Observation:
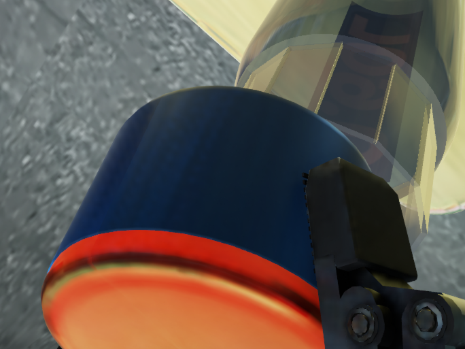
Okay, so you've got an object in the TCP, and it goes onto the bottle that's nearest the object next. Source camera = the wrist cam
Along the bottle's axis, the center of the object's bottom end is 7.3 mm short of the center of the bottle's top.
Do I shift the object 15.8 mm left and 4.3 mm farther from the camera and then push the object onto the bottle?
Not yet. That move goes the wrong way. Tilt the object's rear end 7 degrees left and 3 degrees closer to the camera, pivoting on its leading end. Shift the object 15.8 mm right and 4.3 mm farther from the camera. Then push it straight on.
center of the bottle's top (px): [307, 206]
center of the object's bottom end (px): [242, 189]
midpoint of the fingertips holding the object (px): [216, 228]
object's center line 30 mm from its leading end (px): [208, 304]
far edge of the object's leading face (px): [217, 261]
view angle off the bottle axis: 47 degrees
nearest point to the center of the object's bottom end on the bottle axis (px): [300, 227]
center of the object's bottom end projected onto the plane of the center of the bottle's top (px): [252, 169]
